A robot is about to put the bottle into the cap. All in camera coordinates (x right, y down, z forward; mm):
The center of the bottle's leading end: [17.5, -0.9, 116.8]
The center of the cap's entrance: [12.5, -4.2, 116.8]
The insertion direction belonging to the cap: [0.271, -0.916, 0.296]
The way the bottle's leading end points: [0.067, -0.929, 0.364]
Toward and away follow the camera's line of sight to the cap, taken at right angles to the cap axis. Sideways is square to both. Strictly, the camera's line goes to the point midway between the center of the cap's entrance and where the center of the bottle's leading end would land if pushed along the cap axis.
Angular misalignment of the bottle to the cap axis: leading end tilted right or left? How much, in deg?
12° left
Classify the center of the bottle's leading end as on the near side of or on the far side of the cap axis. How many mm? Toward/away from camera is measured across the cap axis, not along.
1.2 mm to the far side
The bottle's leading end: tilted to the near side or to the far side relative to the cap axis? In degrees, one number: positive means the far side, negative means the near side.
3
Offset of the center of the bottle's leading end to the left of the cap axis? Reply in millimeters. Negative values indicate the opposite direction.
-5.6
